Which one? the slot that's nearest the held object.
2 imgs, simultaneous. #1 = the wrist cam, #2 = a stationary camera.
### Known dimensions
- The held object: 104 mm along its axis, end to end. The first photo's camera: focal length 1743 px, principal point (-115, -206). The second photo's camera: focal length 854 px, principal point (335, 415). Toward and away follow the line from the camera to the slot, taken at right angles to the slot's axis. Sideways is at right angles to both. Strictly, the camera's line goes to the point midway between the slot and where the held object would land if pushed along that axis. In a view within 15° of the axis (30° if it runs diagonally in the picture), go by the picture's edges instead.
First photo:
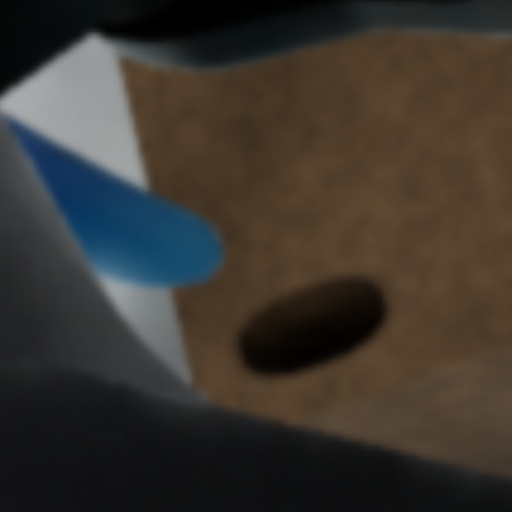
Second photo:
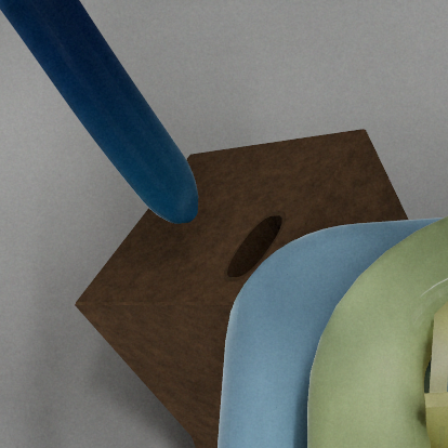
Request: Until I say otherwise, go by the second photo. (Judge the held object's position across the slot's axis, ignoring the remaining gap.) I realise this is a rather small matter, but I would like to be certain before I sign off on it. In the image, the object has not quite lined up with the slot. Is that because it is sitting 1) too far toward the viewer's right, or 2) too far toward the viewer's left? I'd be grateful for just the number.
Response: 2
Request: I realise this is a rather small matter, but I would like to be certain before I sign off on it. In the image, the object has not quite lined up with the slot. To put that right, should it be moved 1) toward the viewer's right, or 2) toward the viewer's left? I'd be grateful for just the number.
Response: 1
